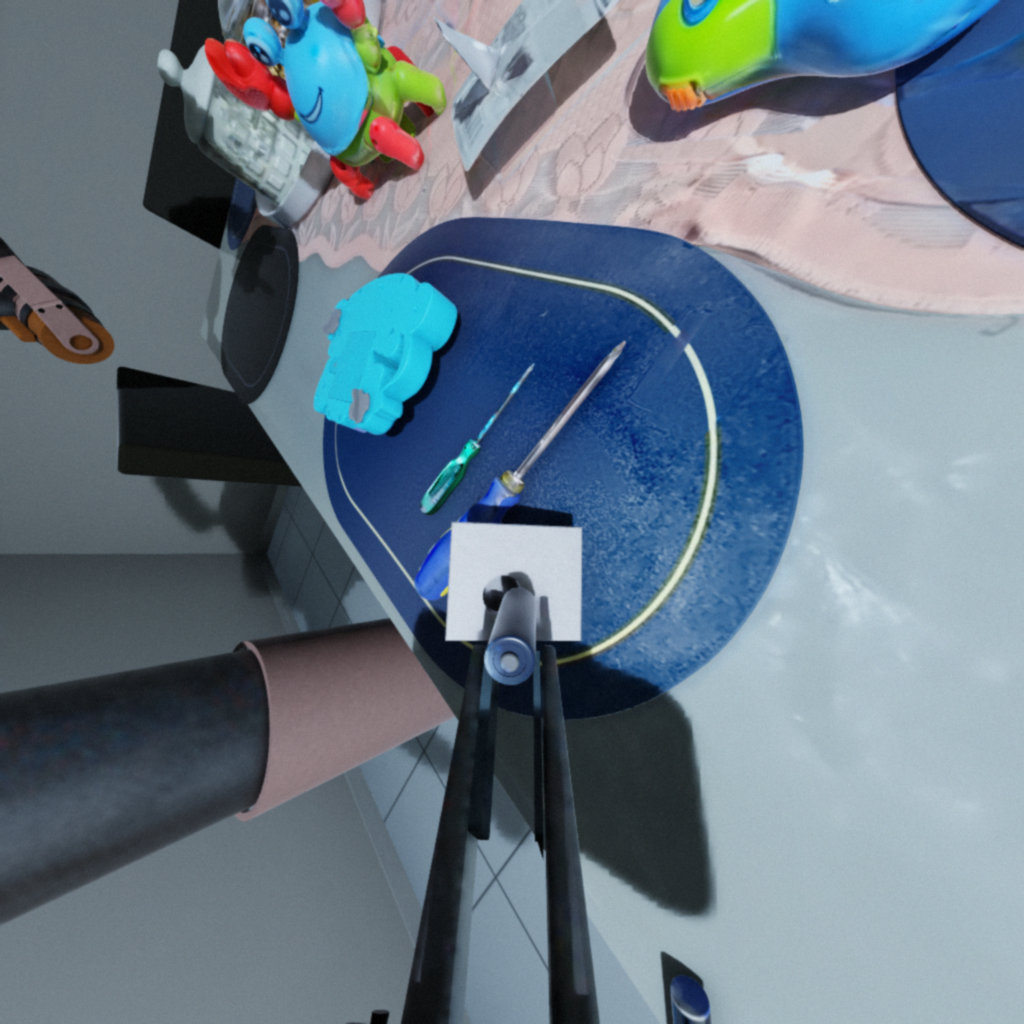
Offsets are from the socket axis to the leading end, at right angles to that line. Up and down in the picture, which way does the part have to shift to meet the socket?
Up
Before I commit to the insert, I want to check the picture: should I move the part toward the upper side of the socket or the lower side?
Move it toward the upper side in the picture.
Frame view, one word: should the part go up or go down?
up
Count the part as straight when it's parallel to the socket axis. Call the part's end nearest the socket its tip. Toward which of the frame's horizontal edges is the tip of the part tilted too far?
Toward the top edge
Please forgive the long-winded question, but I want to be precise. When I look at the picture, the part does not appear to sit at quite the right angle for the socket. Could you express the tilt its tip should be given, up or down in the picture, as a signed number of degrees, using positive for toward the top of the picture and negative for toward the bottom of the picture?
-9°
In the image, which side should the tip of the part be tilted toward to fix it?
Left
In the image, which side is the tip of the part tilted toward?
Right
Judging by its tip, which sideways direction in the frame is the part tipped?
Right
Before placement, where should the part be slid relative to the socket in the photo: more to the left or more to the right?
It should be slid more to the left.
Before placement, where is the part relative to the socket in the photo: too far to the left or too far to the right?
It's too far to the right.
